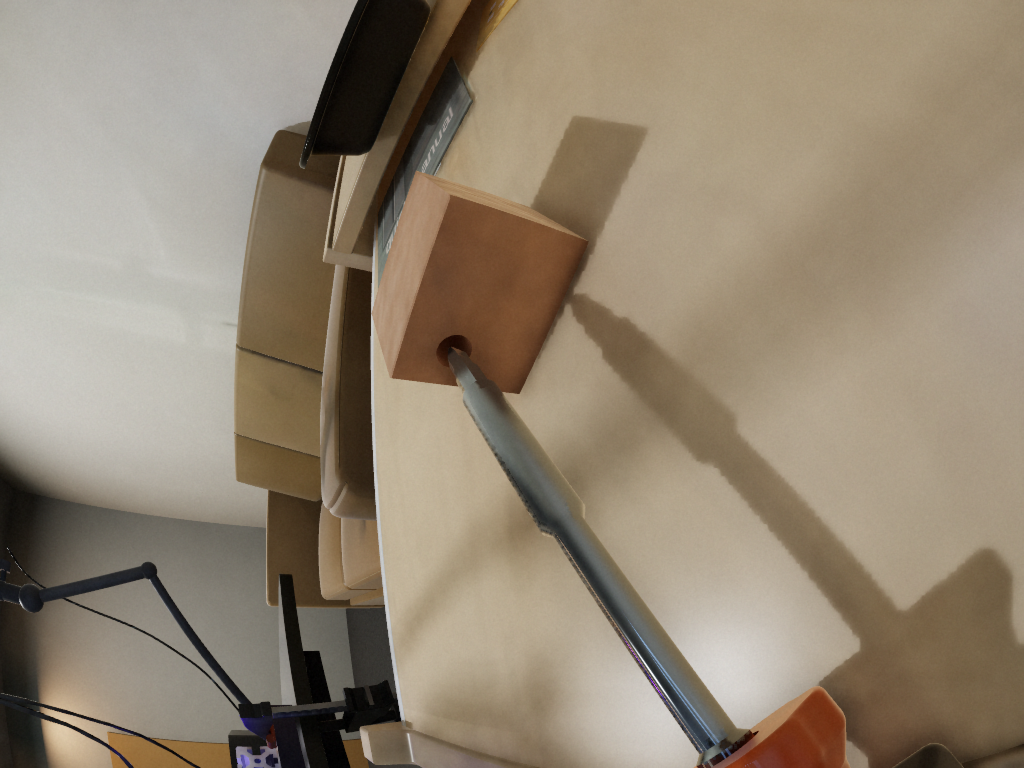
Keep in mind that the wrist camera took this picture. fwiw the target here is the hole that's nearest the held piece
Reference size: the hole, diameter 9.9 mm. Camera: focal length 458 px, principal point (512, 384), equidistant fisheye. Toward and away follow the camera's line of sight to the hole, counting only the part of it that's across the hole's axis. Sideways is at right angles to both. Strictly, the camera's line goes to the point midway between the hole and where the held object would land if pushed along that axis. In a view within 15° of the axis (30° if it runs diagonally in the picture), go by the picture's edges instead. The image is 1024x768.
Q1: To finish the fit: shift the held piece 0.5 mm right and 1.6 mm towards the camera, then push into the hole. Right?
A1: No. That move goes the wrong way. Swing the held piece's back end 2° left, pivoting on its leading end. Shift the held piece 0.5 mm right and 1.6 mm away from the camera. Then slide it straight in.

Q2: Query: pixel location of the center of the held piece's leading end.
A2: (450, 348)

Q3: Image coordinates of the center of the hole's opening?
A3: (454, 351)

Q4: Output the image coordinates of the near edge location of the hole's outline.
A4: (446, 337)

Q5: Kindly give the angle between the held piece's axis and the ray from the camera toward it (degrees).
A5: 34°

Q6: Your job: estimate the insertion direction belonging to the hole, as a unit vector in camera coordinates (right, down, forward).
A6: [-0.37, -0.55, 0.75]

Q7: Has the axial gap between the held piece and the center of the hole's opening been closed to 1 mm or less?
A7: Yes

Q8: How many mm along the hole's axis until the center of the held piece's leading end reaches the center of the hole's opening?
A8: 0.4 mm

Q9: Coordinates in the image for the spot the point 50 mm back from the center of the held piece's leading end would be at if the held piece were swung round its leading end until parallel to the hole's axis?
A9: (526, 483)

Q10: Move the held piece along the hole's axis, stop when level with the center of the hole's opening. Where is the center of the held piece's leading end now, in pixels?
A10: (450, 348)
